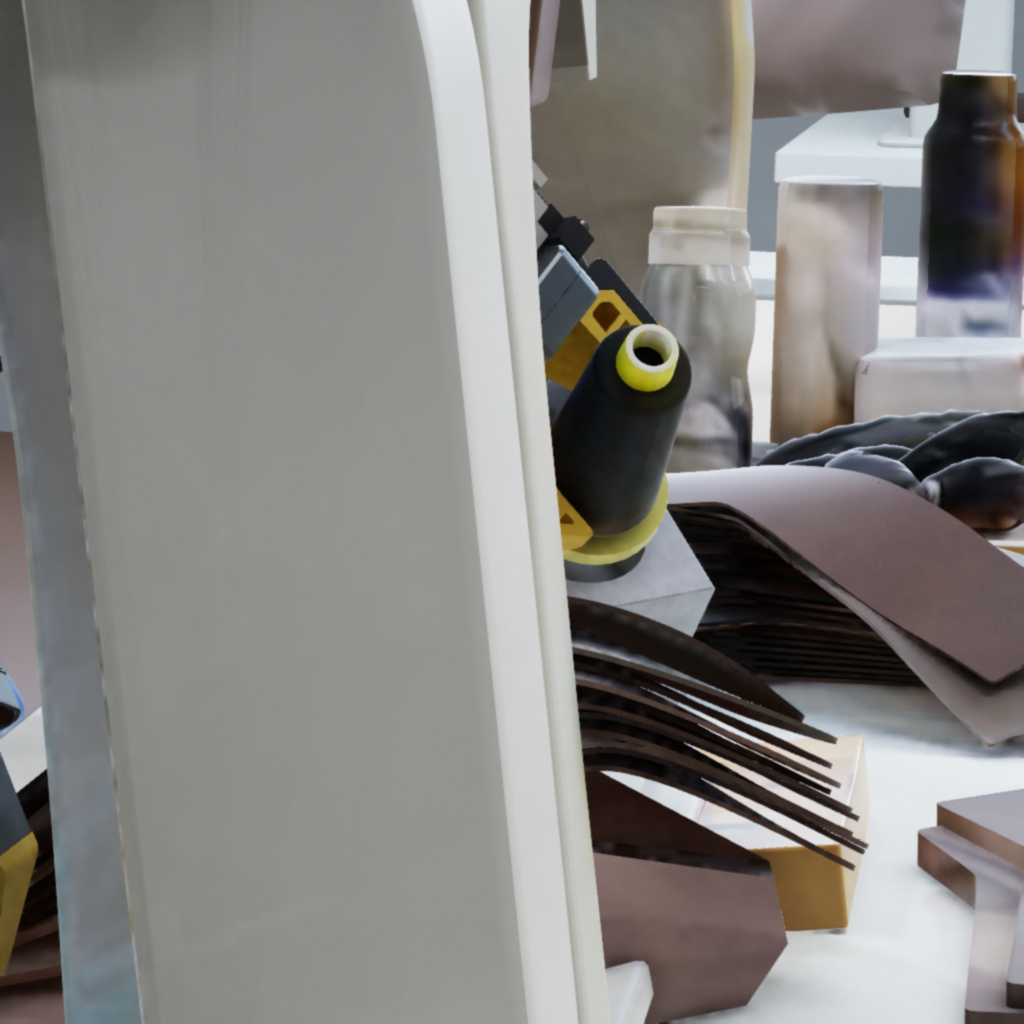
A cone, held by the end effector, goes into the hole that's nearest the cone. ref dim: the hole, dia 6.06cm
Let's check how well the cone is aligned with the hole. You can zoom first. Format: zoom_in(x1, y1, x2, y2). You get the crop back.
zoom_in(390, 100, 900, 610)
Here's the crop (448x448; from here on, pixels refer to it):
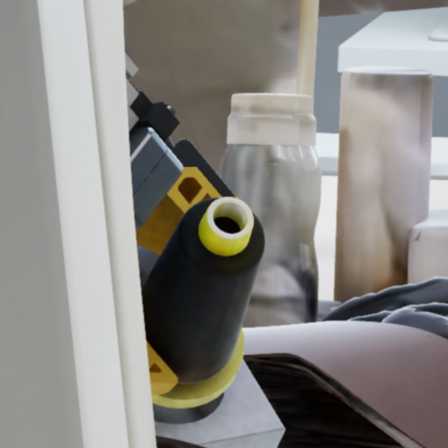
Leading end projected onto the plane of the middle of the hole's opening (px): (164, 370)
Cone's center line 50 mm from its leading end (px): (195, 298)
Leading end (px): (174, 346)
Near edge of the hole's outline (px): (141, 416)
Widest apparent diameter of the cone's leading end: 135 px
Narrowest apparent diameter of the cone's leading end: 120 px

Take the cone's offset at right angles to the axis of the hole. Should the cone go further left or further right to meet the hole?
left

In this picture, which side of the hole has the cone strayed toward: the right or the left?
It has strayed toward the right.
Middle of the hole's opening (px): (160, 372)
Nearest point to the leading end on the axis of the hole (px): (170, 348)

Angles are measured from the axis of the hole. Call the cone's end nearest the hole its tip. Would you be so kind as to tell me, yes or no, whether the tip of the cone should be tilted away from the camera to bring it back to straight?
No

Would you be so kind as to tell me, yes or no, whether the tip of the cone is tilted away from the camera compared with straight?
Yes

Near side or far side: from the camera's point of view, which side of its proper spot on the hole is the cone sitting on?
Far side

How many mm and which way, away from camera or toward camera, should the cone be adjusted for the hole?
2.2 mm toward the camera.
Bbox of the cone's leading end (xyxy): [108, 285, 240, 408]
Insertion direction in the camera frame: [-0.27, 0.66, 0.70]
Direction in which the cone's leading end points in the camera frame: [-0.16, 0.41, 0.90]
